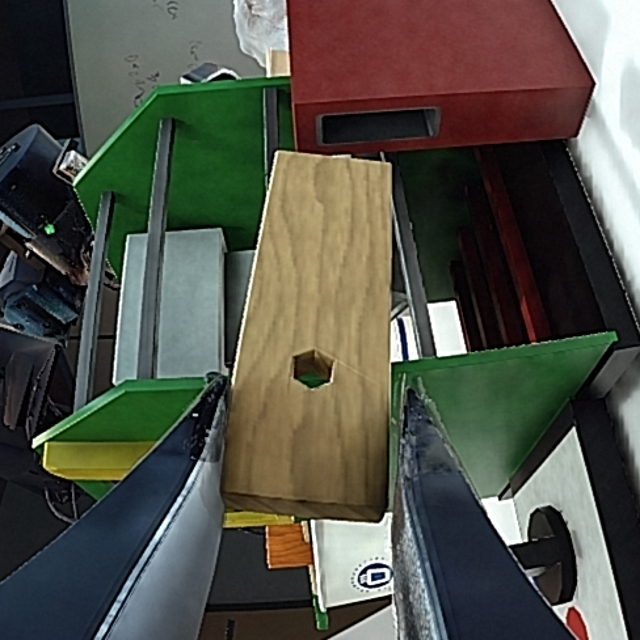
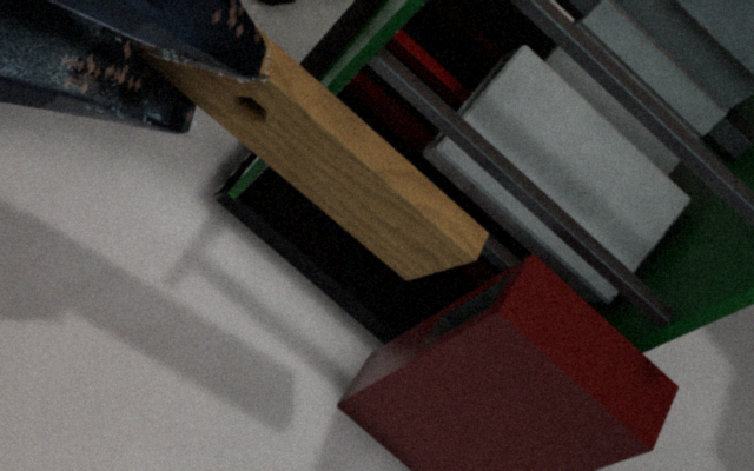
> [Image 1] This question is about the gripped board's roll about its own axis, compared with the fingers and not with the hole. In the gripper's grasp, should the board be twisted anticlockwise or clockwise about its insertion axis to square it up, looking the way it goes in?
Anticlockwise

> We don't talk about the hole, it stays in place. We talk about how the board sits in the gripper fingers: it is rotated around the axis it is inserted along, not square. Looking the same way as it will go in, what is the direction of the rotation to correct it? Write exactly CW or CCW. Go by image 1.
CCW

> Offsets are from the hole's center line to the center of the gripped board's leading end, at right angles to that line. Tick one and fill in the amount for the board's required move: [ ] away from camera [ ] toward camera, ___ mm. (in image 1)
Away from camera, 3 mm

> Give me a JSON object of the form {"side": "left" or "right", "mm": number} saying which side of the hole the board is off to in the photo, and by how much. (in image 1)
{"side": "left", "mm": 12}

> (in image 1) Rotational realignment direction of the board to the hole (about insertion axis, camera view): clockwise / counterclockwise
counterclockwise

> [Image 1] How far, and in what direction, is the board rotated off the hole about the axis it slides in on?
6 degrees clockwise

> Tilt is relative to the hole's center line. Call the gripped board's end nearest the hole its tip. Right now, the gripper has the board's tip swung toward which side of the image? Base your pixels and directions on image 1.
Right

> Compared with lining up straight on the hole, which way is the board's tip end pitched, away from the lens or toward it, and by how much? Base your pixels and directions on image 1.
Away from the lens, 9°

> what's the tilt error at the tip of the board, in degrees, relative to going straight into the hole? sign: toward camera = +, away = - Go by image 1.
-9°

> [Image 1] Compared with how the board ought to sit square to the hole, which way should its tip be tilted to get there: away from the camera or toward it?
Toward it
